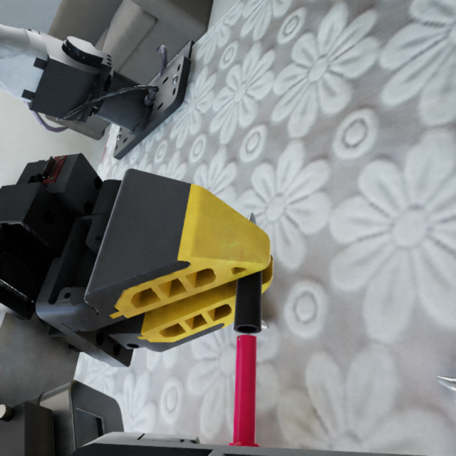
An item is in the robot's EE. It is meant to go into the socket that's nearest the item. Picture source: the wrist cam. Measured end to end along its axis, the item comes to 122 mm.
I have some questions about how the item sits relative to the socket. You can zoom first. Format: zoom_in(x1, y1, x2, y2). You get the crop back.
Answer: zoom_in(210, 300, 310, 400)
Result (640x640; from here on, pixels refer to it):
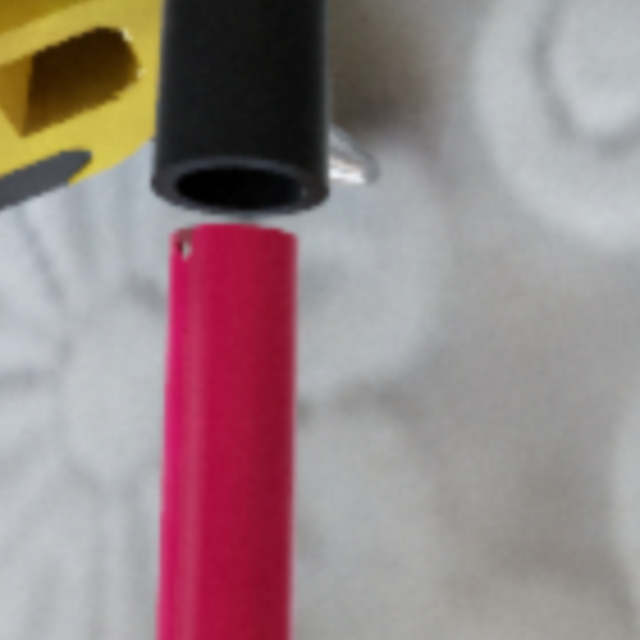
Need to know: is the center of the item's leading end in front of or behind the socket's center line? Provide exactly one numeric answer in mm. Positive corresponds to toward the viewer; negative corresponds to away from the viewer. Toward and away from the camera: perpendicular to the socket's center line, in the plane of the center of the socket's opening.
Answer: 0.3
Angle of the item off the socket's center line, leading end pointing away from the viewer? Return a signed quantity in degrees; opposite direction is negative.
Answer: -7.5
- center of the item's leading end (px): [234, 237]
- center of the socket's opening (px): [239, 189]
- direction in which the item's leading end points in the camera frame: [0.05, -0.89, 0.46]
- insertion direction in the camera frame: [0.06, -0.82, 0.57]
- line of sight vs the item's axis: 78.7°
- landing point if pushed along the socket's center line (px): [236, 186]
